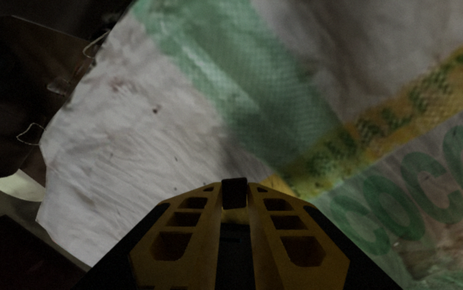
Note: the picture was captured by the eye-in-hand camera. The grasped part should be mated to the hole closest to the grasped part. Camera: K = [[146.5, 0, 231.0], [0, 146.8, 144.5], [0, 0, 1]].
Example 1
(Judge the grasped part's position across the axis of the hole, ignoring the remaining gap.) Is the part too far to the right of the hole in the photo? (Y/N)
Y
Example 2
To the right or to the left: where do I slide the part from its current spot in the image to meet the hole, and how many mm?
To the left, 4 mm
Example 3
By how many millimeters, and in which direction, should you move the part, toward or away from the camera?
4 mm toward the camera
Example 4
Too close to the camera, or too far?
Too far.
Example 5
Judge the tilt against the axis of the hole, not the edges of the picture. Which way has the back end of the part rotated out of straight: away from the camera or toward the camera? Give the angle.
Away from the camera, 5°
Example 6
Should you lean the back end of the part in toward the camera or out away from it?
toward
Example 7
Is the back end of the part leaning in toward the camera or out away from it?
away
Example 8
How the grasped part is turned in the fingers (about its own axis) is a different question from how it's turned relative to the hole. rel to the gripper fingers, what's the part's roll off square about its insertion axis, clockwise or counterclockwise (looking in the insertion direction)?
counterclockwise
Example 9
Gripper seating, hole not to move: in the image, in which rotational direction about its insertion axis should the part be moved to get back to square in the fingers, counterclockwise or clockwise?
Clockwise
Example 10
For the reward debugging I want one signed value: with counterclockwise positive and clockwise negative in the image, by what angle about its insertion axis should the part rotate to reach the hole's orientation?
-12°
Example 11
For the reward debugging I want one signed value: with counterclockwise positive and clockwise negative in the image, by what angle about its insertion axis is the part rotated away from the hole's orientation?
12°
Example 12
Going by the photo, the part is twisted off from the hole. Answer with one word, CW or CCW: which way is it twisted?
CCW
